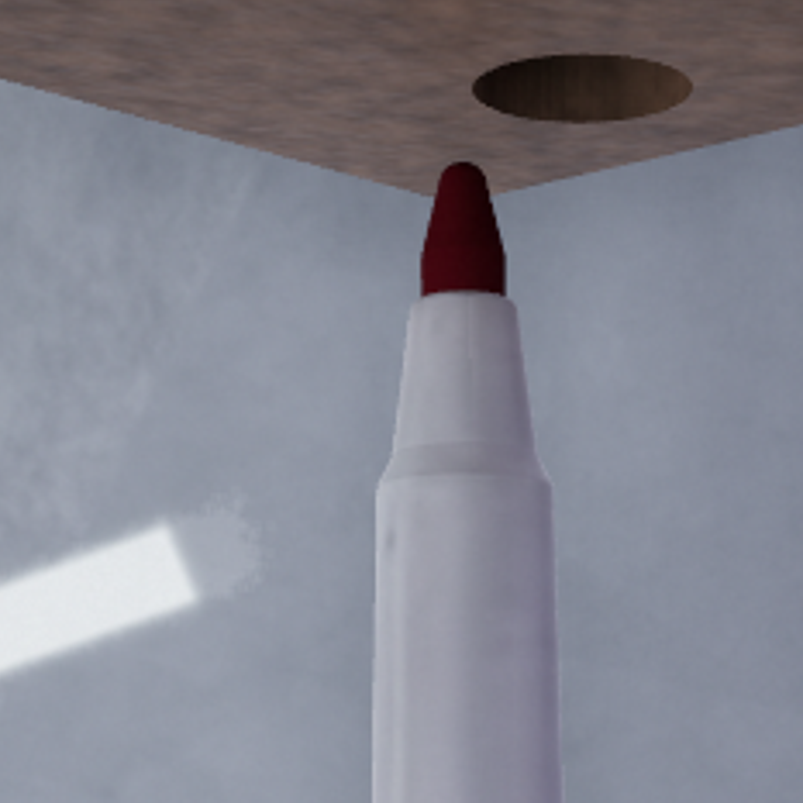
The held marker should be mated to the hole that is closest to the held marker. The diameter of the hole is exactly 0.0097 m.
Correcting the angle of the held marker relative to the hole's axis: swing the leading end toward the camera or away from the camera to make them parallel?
Toward
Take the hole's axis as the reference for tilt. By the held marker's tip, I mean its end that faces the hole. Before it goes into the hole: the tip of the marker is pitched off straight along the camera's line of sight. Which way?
Away from the lens
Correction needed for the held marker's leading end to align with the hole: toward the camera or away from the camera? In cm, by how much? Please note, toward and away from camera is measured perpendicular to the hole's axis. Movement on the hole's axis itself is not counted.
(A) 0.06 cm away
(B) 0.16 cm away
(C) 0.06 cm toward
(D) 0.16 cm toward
D
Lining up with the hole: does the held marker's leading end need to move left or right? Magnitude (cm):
Right, 0.53 cm
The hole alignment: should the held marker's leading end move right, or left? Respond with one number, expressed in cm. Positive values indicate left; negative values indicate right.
-0.53
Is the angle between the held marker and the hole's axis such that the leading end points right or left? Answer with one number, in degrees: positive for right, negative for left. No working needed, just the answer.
-1
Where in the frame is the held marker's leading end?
x=462, y=165
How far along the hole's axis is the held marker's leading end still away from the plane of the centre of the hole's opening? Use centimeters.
0.28 cm
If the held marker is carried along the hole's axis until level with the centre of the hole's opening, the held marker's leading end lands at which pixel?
x=462, y=101
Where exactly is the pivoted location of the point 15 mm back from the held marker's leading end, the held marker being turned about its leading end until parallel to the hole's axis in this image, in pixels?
x=460, y=499
